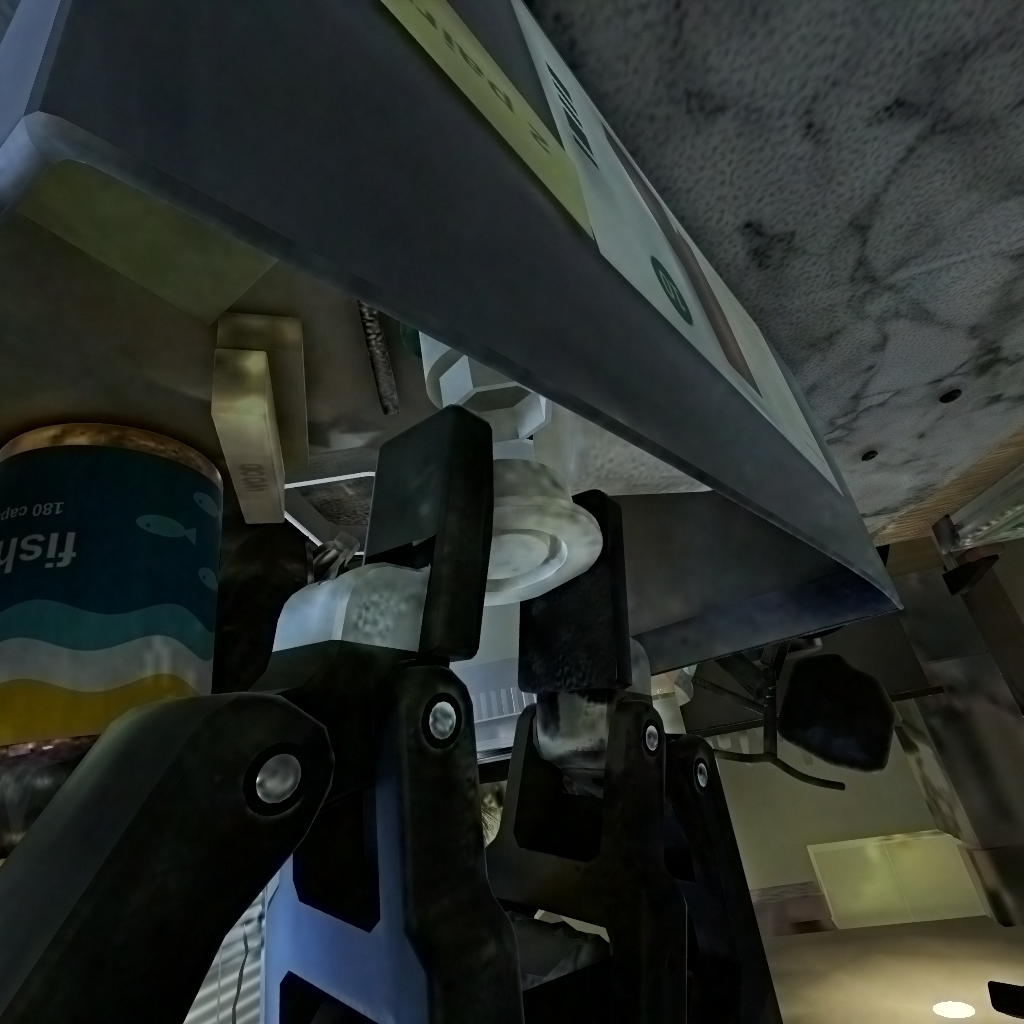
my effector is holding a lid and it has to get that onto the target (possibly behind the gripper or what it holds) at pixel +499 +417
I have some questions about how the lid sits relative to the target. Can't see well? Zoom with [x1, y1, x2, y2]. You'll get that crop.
[330, 330, 620, 620]
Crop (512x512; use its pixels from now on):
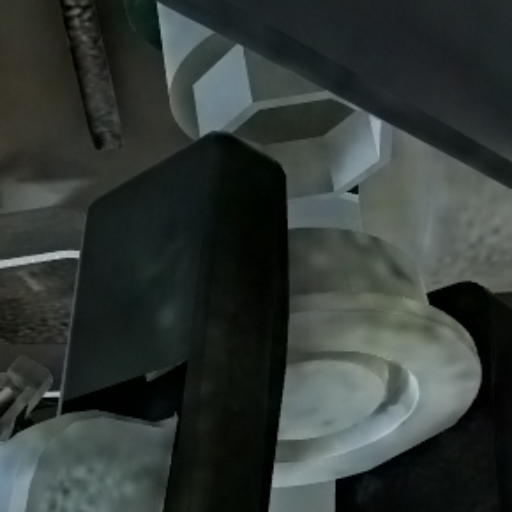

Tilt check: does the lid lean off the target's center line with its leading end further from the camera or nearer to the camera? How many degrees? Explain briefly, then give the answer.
Leading end at (291, 311)
10 mm back along its center line: (305, 393)
If it were straight, that would be at (306, 399)
The difference has a component of 5.1 px nearer to the camera
At about 3.43 px/mm, that's 5.1 / 3.43 = 1.5 mm
Its tail end leans asin(1.5 / 10) = 9° that way, so its leading end points further from the camera
Answer: 9° further

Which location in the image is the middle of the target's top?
(299, 153)

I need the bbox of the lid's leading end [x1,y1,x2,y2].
[156, 225, 422, 380]

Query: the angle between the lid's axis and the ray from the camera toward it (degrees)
56

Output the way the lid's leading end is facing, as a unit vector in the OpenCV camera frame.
[-0.16, -0.82, 0.54]

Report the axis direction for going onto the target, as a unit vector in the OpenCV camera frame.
[-0.17, -0.90, 0.41]

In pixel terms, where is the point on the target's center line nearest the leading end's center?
(329, 307)

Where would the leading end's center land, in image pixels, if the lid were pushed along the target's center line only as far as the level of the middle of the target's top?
(264, 156)

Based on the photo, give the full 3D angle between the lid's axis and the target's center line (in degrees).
9
